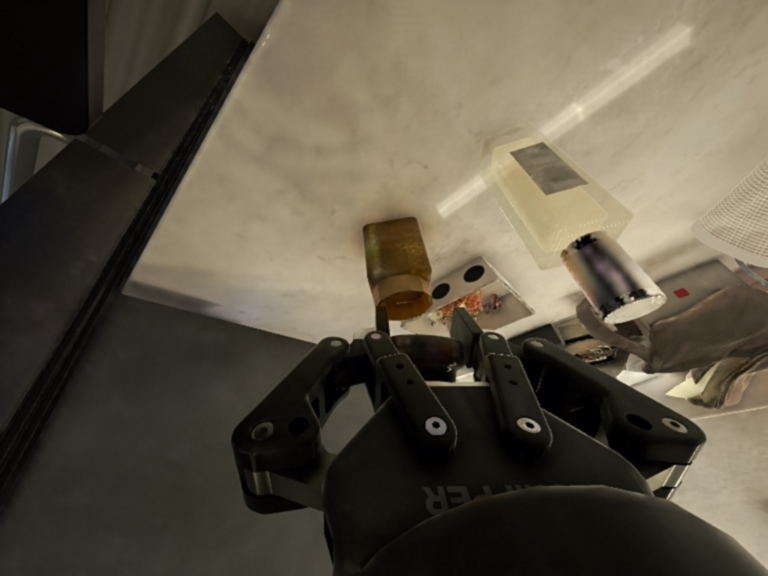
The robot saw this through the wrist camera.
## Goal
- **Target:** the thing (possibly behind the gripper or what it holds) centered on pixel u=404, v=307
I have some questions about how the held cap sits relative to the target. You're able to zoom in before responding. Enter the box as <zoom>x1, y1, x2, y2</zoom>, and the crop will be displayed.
<zoom>330, 230, 490, 390</zoom>
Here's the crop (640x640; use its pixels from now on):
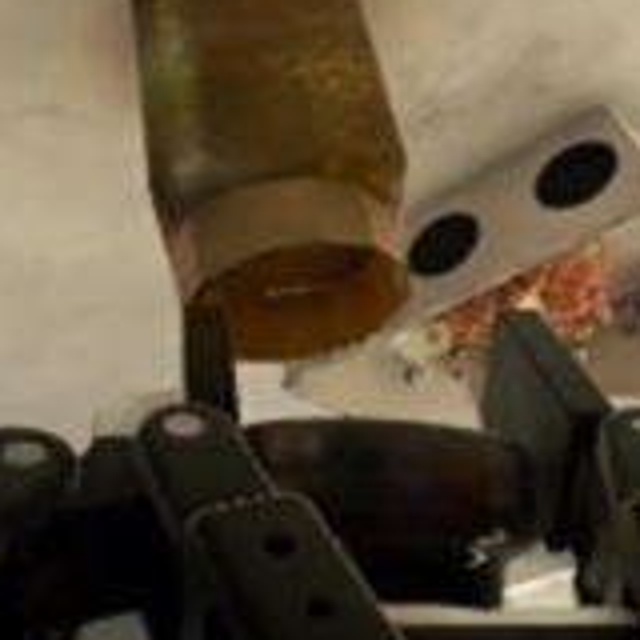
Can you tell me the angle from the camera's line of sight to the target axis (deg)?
60 degrees
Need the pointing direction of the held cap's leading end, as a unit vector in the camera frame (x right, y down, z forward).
[0.06, -0.93, 0.36]
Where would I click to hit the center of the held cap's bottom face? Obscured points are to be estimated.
(371, 442)
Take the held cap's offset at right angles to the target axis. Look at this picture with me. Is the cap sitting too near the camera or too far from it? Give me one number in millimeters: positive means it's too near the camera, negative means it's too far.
+3.6 mm
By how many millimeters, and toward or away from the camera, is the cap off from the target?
3.6 mm toward the camera.
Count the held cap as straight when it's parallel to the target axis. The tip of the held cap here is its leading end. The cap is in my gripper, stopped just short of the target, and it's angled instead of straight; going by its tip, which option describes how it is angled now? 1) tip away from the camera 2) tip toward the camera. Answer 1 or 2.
2
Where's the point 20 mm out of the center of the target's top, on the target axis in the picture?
(322, 417)
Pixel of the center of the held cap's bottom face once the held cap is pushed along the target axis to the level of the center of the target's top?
(333, 288)
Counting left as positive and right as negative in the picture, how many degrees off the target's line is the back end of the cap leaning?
14°
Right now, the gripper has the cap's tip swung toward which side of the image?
Right
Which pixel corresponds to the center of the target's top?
(297, 308)
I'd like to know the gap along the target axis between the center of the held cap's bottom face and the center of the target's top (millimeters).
27.1 mm
